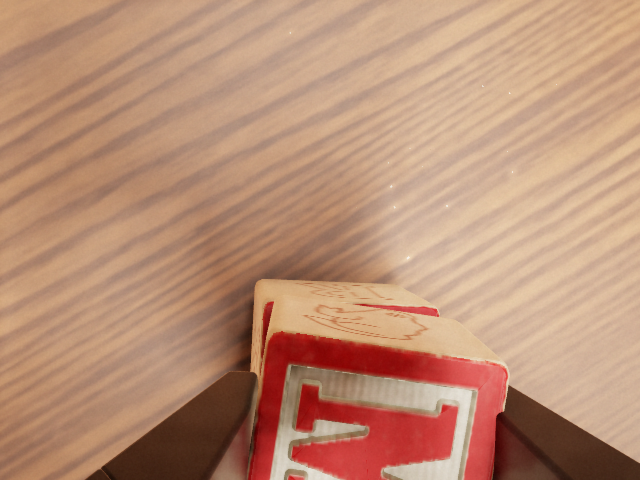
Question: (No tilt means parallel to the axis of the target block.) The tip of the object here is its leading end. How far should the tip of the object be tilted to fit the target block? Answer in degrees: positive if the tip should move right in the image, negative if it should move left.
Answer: -6°

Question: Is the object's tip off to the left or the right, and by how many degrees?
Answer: The right, 6°

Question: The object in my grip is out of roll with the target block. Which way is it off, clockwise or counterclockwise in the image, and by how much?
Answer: Clockwise, by 5°.

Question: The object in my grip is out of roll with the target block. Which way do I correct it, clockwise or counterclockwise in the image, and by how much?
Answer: Counterclockwise, by 5°.

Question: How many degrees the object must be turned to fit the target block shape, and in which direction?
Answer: 5° counterclockwise

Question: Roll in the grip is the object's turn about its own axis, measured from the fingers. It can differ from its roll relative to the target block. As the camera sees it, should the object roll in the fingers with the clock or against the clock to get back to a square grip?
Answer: against the clock
